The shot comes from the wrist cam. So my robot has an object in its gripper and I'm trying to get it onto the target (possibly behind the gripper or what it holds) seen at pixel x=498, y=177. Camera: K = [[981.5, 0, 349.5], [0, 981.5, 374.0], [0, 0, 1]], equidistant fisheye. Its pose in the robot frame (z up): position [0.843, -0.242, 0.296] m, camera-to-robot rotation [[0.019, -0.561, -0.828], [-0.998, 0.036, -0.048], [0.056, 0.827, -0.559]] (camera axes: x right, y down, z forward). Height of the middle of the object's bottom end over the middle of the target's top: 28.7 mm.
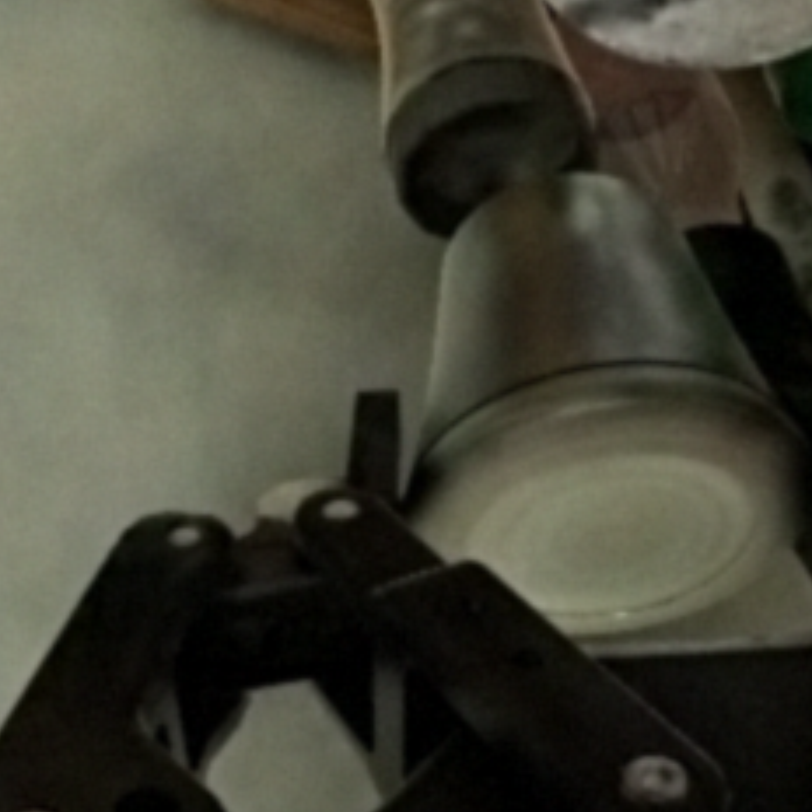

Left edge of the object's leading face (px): (444, 297)
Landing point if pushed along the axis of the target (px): (539, 169)
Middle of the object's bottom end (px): (565, 273)
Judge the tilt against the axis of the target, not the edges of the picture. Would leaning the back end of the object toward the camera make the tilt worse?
Yes
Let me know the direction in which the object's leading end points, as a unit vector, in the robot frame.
[-0.15, -0.09, -0.99]
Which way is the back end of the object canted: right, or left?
It's canted left.
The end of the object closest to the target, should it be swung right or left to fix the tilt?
It should be swung left.
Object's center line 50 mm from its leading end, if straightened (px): (618, 508)
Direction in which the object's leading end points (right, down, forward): [0.03, -0.74, 0.68]
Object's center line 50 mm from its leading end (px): (603, 485)
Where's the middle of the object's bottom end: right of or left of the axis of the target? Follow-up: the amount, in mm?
Right, 8.8 mm
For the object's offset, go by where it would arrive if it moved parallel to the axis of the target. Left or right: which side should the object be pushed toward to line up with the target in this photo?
left
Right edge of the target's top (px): (599, 154)
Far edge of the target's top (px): (515, 242)
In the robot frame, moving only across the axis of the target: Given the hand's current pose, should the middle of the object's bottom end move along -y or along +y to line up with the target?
+y
